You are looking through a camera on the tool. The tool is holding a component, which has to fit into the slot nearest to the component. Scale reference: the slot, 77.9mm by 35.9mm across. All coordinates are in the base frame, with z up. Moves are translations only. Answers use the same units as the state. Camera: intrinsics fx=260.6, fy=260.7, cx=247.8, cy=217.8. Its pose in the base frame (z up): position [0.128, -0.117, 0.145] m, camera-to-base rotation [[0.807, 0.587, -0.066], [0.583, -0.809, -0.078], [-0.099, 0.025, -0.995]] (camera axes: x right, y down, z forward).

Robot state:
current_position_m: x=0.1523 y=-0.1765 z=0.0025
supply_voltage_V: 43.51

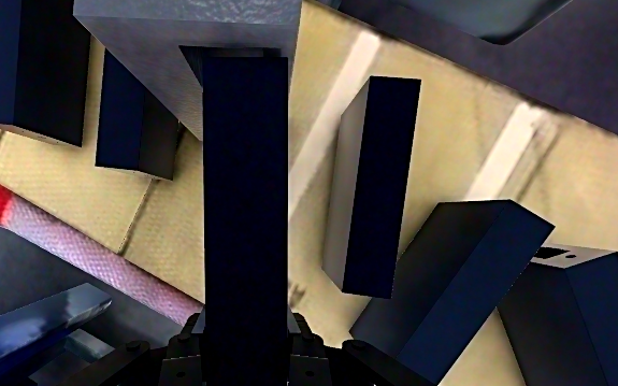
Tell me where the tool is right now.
x=0.1523 y=-0.1765 z=0.0025
